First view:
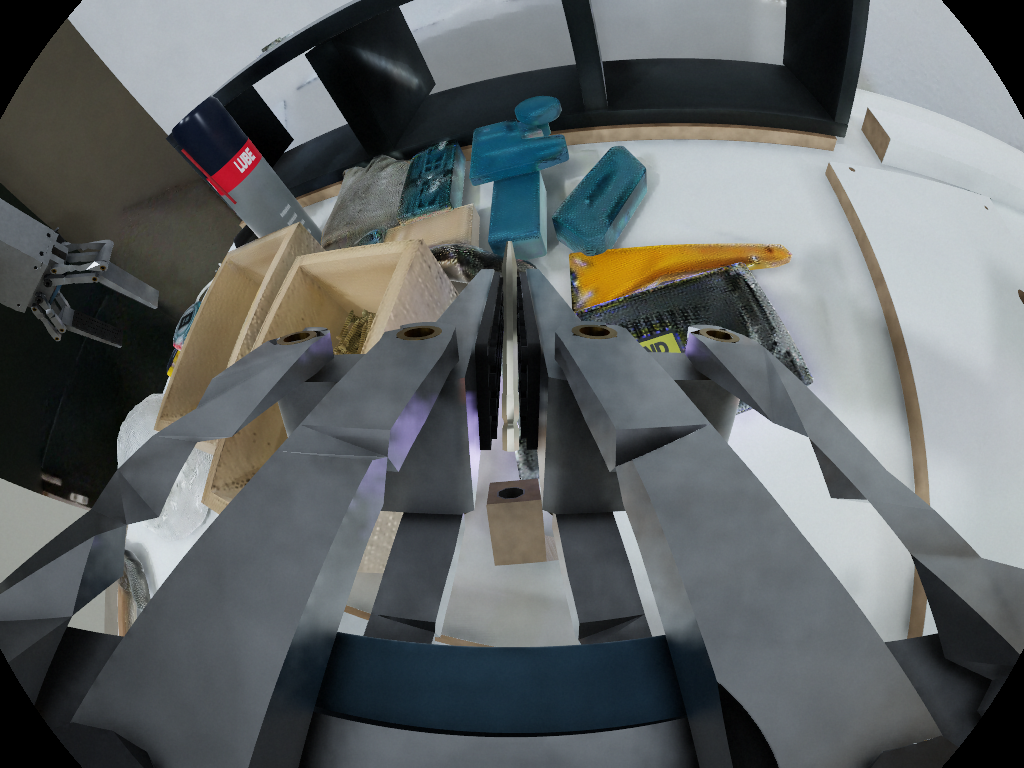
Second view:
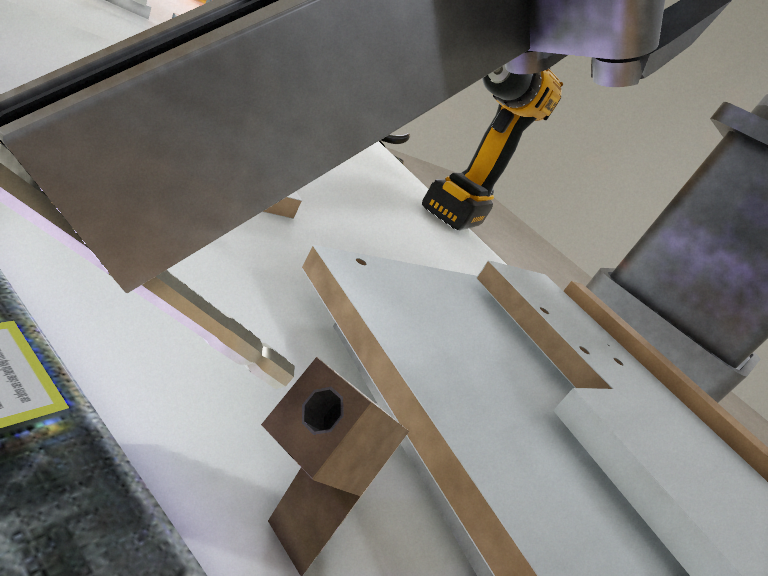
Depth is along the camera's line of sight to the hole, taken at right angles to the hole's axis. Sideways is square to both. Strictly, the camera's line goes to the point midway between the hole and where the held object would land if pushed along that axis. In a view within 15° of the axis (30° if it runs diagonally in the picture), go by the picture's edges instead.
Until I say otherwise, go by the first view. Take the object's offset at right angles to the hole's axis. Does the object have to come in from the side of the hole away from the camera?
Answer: No

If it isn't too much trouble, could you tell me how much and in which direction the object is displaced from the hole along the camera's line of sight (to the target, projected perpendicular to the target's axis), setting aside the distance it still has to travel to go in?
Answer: 1.7 mm toward the camera

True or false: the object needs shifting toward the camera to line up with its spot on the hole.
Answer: False

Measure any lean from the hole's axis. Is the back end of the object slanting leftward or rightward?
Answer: It slants rightward.

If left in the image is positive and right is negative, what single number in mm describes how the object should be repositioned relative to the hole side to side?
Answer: +1.7 mm
